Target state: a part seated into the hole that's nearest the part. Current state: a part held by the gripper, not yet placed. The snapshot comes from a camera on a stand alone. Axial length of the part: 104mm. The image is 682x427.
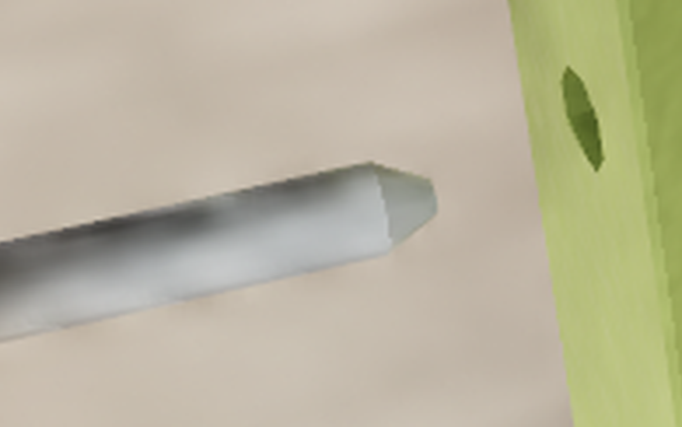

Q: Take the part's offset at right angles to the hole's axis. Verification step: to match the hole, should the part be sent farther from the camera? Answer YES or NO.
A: YES
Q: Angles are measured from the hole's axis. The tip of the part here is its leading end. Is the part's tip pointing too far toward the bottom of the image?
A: Yes
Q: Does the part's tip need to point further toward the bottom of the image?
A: No
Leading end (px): (433, 196)
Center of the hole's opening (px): (582, 119)
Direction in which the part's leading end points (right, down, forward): [0.97, -0.21, 0.10]
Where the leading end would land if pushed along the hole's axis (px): (597, 147)
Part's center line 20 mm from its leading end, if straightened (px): (81, 300)
